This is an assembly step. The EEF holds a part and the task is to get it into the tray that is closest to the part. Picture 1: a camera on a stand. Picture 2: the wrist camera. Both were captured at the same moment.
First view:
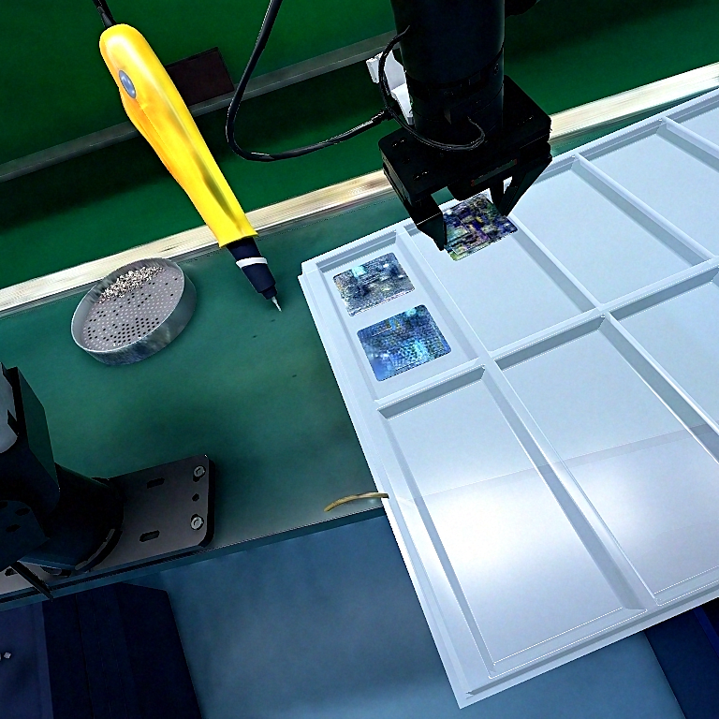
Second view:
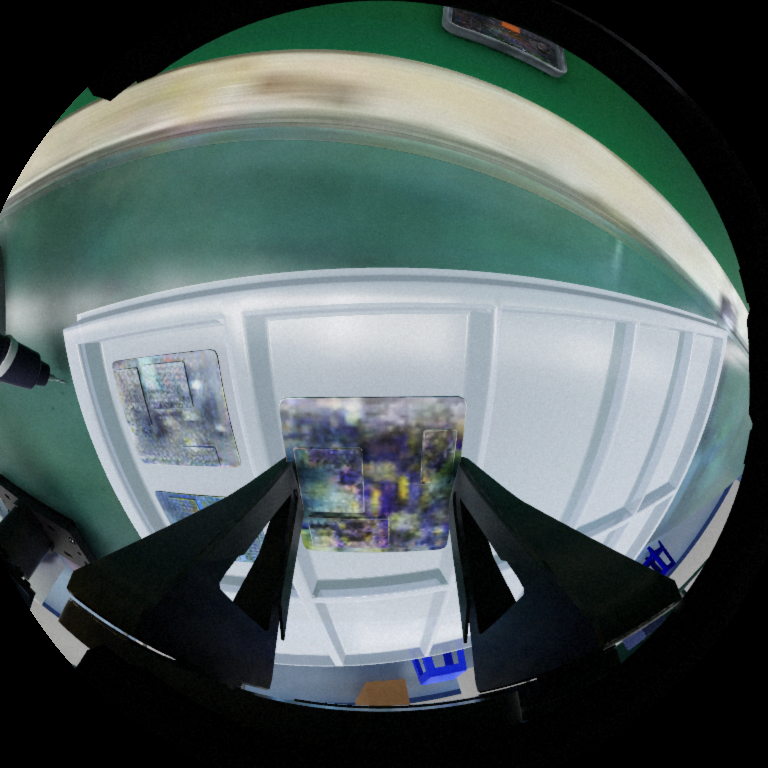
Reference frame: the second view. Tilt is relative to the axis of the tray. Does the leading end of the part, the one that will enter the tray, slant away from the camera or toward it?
away
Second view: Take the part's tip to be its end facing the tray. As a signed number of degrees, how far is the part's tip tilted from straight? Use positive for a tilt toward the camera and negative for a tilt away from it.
-4°
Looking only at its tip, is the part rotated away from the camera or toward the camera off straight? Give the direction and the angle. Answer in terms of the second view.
Away from the camera, 4°
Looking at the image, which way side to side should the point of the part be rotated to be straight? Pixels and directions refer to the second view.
Left
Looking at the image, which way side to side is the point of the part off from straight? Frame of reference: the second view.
Right
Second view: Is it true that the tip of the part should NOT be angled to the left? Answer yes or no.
no
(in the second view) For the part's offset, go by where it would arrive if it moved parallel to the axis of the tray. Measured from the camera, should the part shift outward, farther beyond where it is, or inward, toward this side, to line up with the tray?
Outward
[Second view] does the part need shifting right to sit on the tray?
yes
